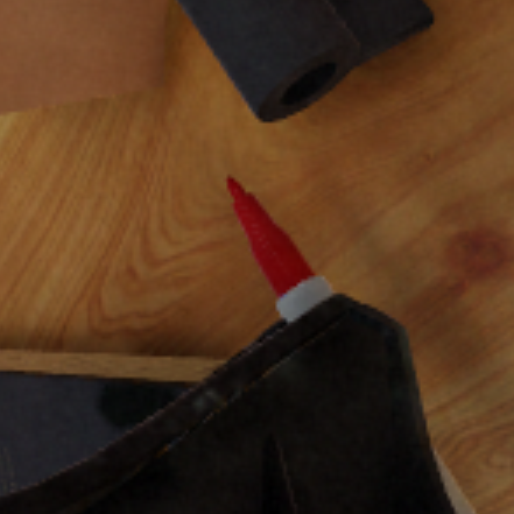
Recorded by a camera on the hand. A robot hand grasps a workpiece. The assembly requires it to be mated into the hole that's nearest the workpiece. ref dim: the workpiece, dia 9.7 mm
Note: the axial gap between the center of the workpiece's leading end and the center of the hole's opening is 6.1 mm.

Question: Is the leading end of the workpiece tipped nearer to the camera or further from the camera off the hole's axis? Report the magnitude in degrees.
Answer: 1.9° further
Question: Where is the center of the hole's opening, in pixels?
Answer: (309, 84)
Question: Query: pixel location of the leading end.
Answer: (228, 177)
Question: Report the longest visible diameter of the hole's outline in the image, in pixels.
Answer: 68
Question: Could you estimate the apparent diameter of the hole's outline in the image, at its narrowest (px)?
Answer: 21
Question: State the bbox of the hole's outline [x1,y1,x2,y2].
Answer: [280, 62, 337, 105]
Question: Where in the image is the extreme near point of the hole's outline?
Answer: (304, 74)
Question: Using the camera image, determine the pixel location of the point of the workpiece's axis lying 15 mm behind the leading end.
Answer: (271, 246)
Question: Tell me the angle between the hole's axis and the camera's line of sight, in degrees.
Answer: 71.7
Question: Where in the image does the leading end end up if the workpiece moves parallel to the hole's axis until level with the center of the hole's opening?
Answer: (210, 150)
